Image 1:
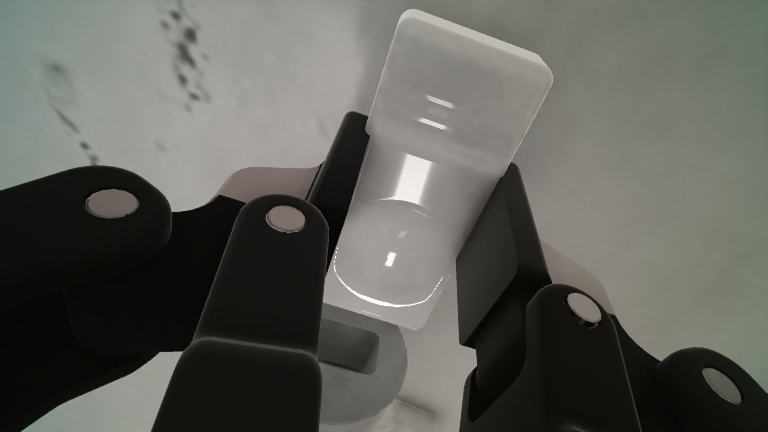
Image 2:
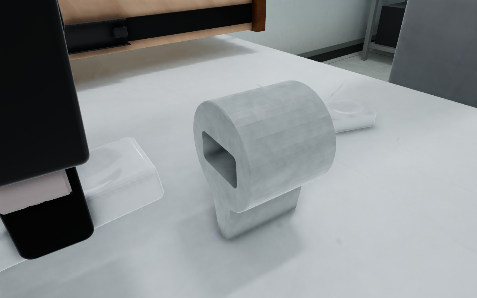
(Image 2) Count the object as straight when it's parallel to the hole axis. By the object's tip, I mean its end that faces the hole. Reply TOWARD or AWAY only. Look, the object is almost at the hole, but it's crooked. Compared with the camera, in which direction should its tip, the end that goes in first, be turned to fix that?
AWAY
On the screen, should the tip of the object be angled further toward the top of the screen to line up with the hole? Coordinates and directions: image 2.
No
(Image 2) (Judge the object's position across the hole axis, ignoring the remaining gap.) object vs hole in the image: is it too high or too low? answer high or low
high
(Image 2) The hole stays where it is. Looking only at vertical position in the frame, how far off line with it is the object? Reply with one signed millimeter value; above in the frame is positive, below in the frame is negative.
+6.9 mm
